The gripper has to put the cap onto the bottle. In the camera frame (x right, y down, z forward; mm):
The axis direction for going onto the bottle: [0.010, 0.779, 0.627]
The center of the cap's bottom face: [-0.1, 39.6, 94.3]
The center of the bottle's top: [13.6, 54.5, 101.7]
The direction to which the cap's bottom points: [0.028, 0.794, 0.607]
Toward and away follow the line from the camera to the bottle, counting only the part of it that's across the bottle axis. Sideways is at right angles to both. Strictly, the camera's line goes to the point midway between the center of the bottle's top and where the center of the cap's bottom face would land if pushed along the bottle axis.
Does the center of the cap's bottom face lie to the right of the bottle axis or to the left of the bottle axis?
left
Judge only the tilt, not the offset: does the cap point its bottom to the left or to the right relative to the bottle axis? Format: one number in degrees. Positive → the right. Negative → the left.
+1
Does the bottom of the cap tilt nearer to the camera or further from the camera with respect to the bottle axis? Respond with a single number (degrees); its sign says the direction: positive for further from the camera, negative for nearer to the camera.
-1
